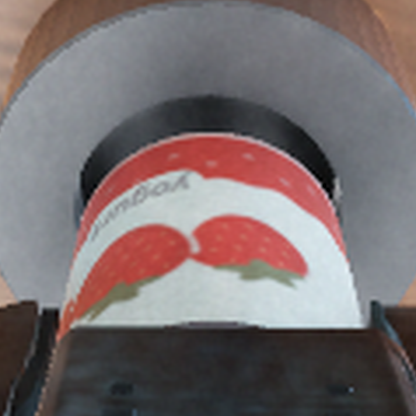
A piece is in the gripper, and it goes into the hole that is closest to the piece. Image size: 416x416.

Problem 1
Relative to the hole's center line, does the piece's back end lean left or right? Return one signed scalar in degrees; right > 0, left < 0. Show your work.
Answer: Leading end at (208, 251)
20 mm back along its center line: (209, 313)
If it were straight, that would be at (208, 322)
The difference has a component of 1.0 px right
At about 6.44 px/mm, that's 1.0 / 6.44 = 0.2 mm
Its back end leans asin(0.2 / 20) = 1° that way, so its leading end points left
Final answer: 1

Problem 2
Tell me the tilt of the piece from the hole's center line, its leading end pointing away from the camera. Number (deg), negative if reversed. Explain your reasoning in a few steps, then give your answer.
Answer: Leading end at (208, 251)
20 mm back along its center line: (209, 313)
If it were straight, that would be at (208, 322)
The difference has a component of 8.6 px toward the camera
At about 5.18 px/mm, that's 8.6 / 5.18 = 1.7 mm
Its back end leans asin(1.7 / 20) = 5° that way, so its leading end points away from the camera
Final answer: 5

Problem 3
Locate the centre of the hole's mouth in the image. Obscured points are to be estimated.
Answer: (206, 217)

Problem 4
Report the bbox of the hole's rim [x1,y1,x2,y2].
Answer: [73, 95, 341, 324]

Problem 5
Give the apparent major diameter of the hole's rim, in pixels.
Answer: 268 px

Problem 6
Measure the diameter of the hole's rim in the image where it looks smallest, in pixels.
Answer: 228 px

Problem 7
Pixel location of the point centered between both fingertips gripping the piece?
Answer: (210, 373)

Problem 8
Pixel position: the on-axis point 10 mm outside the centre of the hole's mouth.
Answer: (206, 248)

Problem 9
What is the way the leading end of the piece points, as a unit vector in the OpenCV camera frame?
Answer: [0.03, -0.49, 0.87]

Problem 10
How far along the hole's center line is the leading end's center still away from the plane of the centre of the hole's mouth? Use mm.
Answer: 11.0 mm

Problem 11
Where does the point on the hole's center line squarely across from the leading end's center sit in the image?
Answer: (206, 251)

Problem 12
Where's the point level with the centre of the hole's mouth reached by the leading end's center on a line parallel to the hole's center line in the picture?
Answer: (208, 218)
